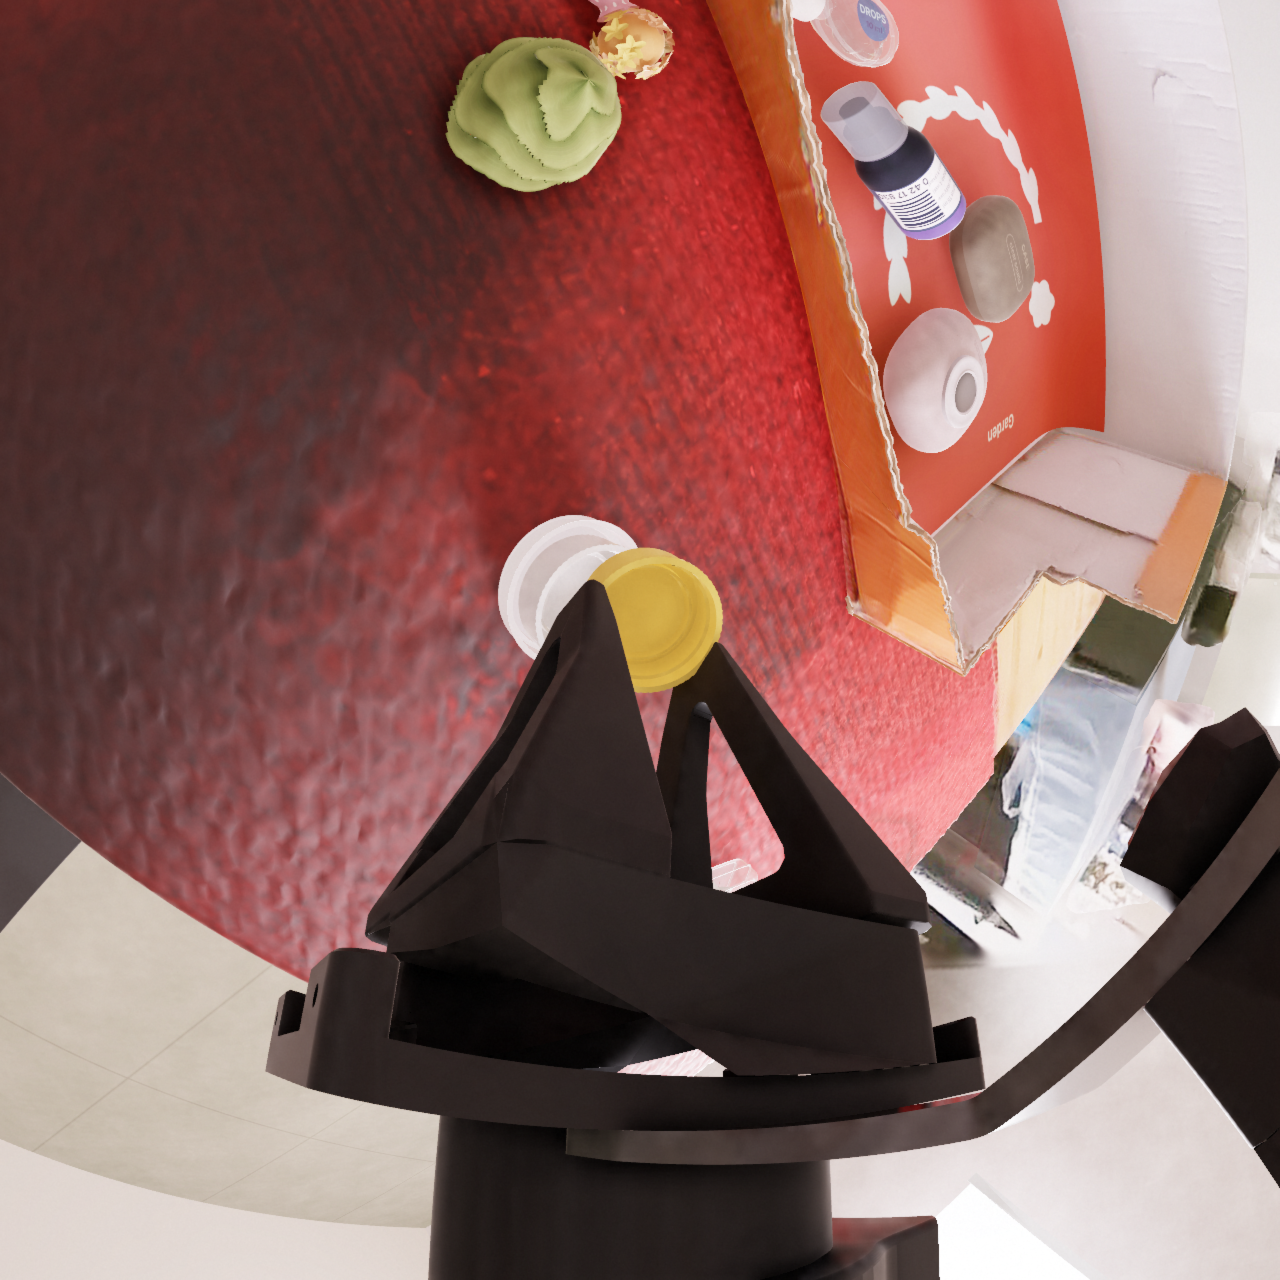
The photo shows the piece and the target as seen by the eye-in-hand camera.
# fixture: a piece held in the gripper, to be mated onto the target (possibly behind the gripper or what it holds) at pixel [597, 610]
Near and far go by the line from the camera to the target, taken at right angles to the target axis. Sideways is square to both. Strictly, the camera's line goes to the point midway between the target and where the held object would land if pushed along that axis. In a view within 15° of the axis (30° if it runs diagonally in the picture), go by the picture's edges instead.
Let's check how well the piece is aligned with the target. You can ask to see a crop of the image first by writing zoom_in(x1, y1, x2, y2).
zoom_in(460, 460, 740, 740)
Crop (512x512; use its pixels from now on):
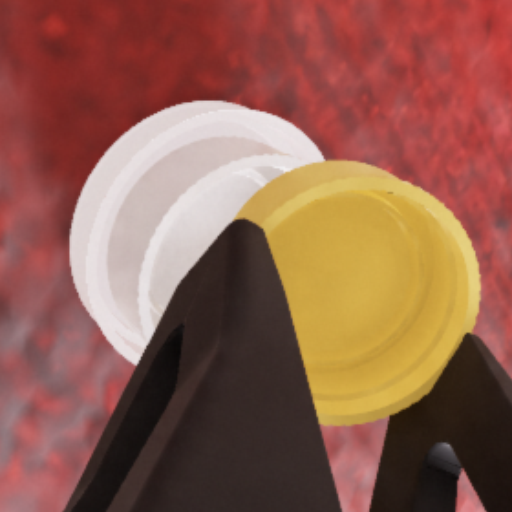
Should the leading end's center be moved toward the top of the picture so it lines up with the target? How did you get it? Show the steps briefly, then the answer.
Leading end at [328, 270], target at [252, 275]
Gap along the axis ≈ 13.6 mm
Pushed straight on, it lands at [273, 235]
Its miss has a component of 45.4 px toward the top of the picture
Scale that way ≈ 7.24 px/mm
Offset = 45.4 / 7.24 = 6.3 mm
Final answer: no
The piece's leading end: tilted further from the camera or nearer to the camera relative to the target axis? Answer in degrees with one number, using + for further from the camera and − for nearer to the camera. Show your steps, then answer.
Leading end at [328, 270]
10 mm back along its center line: [349, 297]
If it were straight, that would be at [372, 299]
The difference has a component of 17.6 px nearer to the camera
At about 5.99 px/mm, that's 17.6 / 5.99 = 2.9 mm
Its back end leans asin(2.9 / 10) = 17° that way, so its leading end points further from the camera
Final answer: 17
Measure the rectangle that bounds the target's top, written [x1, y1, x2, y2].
[138, 154, 355, 389]
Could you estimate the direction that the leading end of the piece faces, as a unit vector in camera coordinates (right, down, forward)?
[-0.26, -0.37, 0.89]
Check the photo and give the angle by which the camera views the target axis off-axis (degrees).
38°
